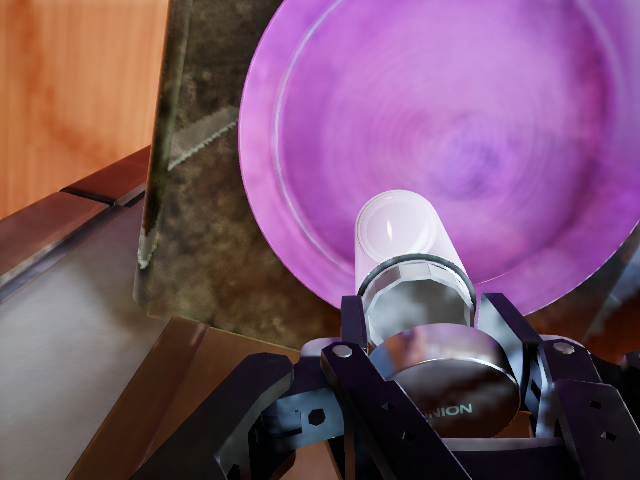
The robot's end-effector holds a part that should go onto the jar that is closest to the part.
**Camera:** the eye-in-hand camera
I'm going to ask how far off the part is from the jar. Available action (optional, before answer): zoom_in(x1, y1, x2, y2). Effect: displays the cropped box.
zoom_in(310, 210, 580, 480)
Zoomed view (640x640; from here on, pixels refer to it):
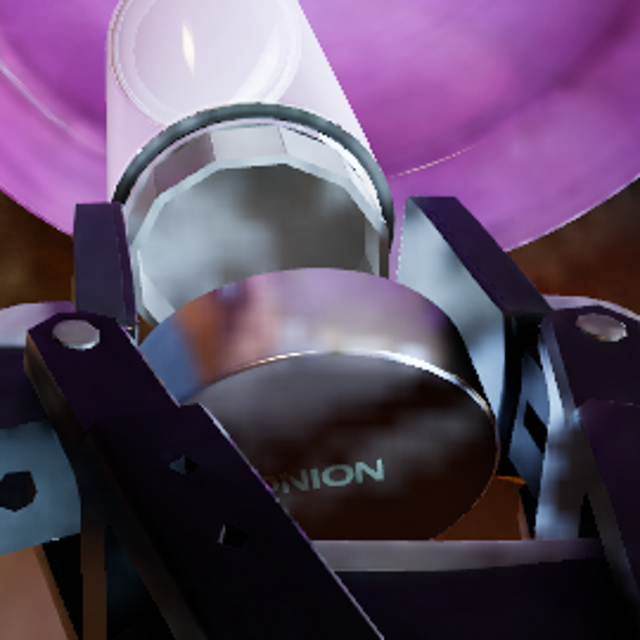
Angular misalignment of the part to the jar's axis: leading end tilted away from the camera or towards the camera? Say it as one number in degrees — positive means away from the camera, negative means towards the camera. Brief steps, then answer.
If it were straight, the part would be seen about 40° from end-on
It's seen about 52° from end-on
Its tail end leans 52 - 40 = 12° away from the camera, so its leading end points towards the camera
So: -12
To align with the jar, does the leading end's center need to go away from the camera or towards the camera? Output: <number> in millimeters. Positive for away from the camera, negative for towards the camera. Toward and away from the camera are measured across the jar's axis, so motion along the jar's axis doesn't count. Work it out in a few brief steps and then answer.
Leading end at (292, 389), jar at (259, 269)
Gap along the axis ≈ 21.1 mm
Pushed straight on, it lands at (269, 294)
Its miss has a component of 25.9 px away from the camera
Scale that way ≈ 5.87 px/mm
Offset = 25.9 / 5.87 = 4.4 mm
So: -4.4
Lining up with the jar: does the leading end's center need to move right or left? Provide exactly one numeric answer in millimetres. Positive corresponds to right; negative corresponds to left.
-0.6
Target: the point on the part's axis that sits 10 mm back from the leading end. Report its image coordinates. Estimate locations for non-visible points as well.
(309, 457)
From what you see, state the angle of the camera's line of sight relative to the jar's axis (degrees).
34
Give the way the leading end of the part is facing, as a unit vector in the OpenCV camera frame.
[0.00, -0.57, 0.82]
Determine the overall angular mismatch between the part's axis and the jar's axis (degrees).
12
